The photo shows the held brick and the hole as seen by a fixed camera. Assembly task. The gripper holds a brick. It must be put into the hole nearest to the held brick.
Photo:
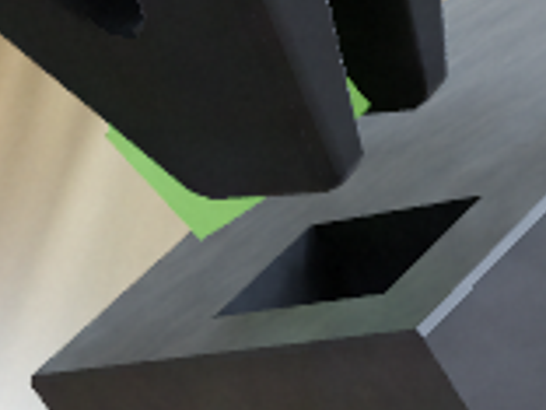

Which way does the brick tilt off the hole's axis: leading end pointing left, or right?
right
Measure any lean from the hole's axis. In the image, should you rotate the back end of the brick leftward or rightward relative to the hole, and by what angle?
Rightward, 10.0°
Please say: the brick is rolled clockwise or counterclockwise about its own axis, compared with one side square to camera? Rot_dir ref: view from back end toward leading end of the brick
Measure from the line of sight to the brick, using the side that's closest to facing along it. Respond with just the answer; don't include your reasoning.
counterclockwise
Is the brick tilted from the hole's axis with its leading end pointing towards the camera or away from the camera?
towards
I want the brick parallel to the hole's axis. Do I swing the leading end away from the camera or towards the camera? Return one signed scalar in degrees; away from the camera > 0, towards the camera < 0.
9.2
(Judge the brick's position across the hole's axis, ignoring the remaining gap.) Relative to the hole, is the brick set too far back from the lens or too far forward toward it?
Too far back from the lens, 2 mm.
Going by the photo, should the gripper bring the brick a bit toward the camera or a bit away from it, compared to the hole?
A bit toward the camera, 2 mm.
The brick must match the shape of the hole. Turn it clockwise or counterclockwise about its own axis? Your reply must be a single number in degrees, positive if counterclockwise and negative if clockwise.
0.6
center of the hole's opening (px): (345, 257)
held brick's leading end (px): (287, 170)
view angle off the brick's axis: 84.2 deg
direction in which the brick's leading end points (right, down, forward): [0.67, 0.74, 0.10]
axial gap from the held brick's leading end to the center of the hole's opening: 7 mm
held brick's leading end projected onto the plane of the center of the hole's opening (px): (338, 251)
